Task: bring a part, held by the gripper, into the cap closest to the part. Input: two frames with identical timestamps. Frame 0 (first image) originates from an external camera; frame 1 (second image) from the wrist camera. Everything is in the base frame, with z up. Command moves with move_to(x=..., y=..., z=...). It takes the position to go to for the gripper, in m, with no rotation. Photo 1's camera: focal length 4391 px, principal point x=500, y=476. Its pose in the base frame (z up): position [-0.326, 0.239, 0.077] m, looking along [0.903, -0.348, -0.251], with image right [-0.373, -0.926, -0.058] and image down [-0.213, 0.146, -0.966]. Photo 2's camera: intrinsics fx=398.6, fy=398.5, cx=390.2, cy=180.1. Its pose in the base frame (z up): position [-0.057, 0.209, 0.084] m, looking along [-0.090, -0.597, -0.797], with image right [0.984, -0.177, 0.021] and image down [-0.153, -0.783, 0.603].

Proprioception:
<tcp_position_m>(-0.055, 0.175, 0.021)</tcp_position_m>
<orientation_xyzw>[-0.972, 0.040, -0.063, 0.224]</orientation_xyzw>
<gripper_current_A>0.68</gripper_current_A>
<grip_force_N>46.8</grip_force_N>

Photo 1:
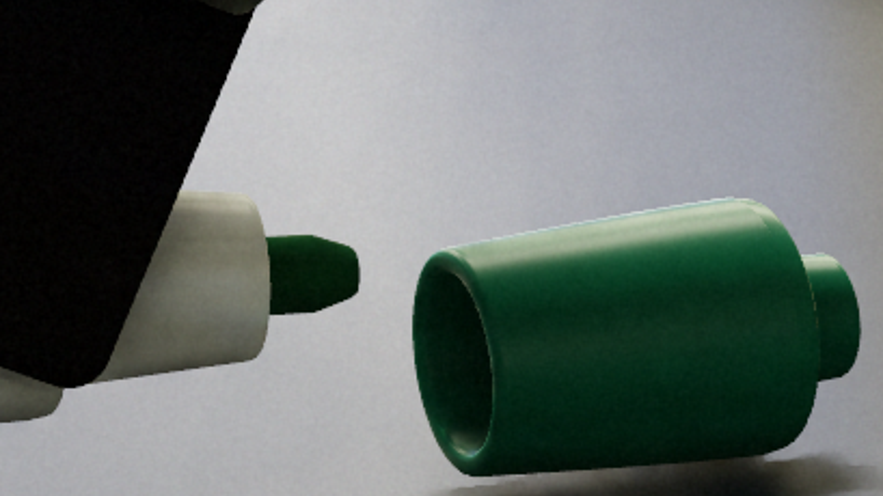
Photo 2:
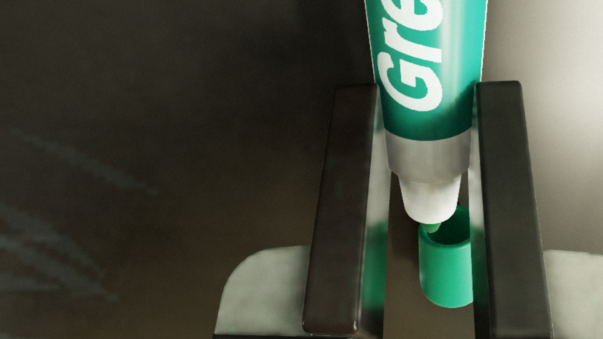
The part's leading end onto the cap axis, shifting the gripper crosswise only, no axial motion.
move_to(x=-0.050, y=0.175, z=0.013)
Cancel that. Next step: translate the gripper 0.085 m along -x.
move_to(x=-0.140, y=0.175, z=0.021)
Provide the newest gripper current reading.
0.68 A
